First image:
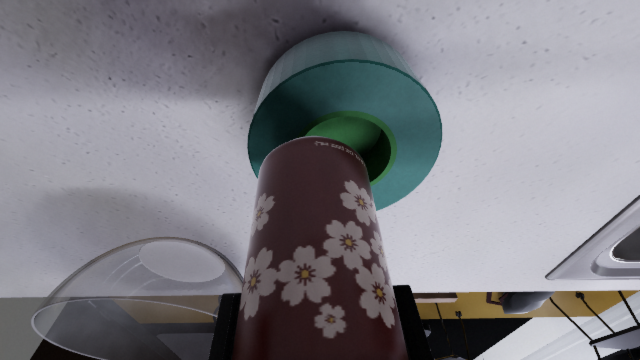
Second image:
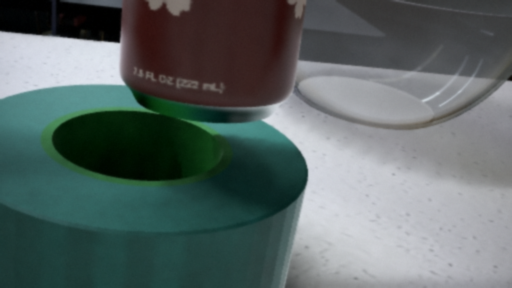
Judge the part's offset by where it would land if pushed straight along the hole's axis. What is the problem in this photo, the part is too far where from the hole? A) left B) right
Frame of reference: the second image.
B
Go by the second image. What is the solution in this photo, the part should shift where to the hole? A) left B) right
A
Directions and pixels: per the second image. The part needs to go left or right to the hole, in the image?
Left
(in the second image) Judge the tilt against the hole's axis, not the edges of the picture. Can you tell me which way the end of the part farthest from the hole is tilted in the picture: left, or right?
Left
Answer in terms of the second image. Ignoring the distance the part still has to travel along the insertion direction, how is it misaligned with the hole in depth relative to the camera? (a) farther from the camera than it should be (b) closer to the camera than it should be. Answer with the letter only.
b
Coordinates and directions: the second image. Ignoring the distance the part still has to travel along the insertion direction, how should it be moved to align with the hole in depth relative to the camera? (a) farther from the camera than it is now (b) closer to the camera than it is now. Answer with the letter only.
a
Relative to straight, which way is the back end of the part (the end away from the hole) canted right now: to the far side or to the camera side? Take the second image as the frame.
Far side
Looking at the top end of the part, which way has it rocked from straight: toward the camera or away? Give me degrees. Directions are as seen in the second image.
Away from the camera, 5°
